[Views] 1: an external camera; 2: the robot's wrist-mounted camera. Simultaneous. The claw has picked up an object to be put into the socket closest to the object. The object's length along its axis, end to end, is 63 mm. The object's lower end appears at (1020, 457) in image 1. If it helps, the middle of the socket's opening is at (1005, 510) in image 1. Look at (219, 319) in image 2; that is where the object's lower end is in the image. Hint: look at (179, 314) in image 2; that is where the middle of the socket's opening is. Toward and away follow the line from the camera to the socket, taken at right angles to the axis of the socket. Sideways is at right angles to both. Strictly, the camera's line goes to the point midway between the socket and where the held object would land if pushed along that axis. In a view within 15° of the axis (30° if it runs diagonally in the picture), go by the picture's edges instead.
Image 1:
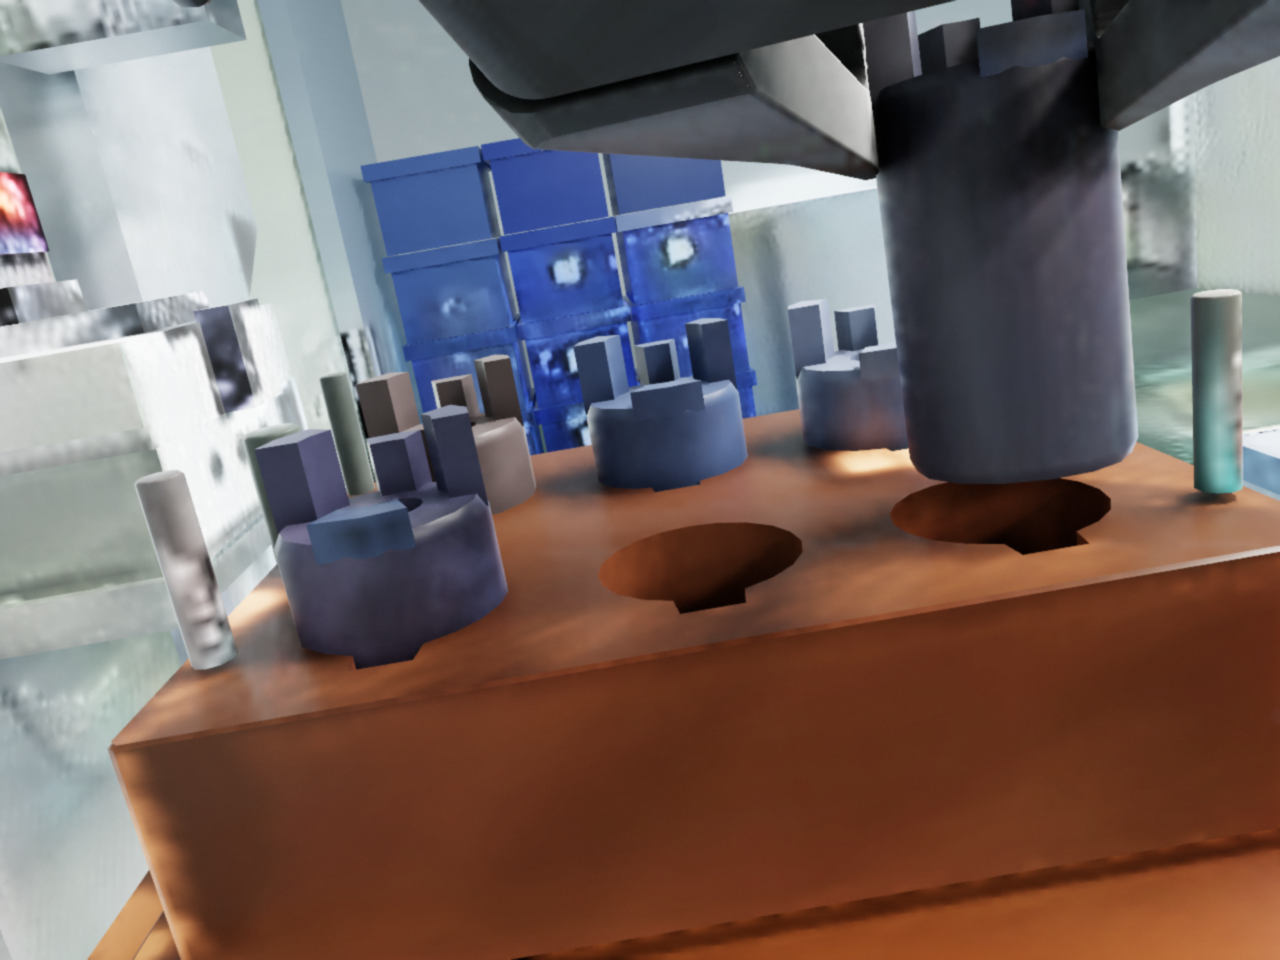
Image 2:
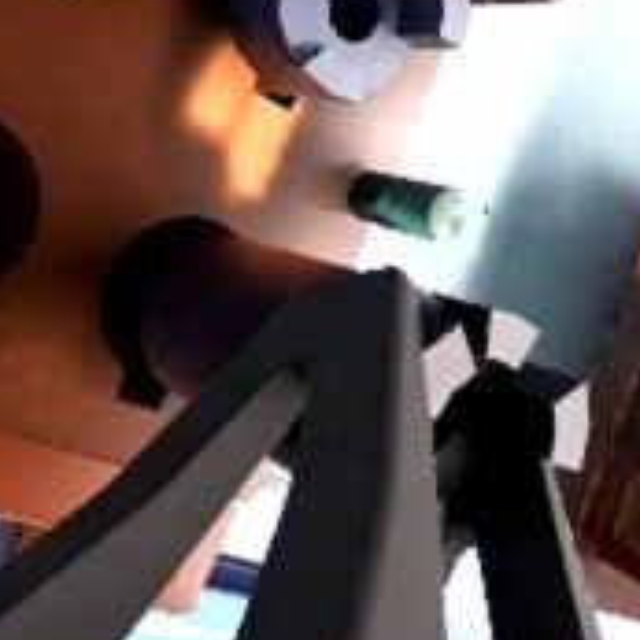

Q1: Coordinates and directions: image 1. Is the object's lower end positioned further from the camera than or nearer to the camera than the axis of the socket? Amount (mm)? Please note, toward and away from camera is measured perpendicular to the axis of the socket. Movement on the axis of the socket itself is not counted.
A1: 3.3 mm further

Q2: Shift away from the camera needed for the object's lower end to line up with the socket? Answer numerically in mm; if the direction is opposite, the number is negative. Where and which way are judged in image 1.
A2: -3.3

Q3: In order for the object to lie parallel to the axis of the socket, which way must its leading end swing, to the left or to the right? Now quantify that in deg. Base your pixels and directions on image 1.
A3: 1 degree left

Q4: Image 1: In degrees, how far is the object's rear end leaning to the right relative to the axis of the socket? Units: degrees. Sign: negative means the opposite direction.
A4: -1

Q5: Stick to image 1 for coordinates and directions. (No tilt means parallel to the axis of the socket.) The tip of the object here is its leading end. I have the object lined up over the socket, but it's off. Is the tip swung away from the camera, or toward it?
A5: Toward the camera.

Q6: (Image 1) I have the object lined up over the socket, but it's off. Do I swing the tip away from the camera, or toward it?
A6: Away from the camera.
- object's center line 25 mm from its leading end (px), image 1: (1003, 277)
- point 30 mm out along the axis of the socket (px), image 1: (989, 294)
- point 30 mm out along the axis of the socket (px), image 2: (269, 368)
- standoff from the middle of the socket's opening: 6.6 mm
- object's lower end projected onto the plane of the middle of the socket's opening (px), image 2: (201, 309)
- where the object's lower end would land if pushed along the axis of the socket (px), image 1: (1023, 501)

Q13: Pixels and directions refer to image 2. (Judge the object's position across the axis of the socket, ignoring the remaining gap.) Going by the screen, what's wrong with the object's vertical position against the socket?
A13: It's high
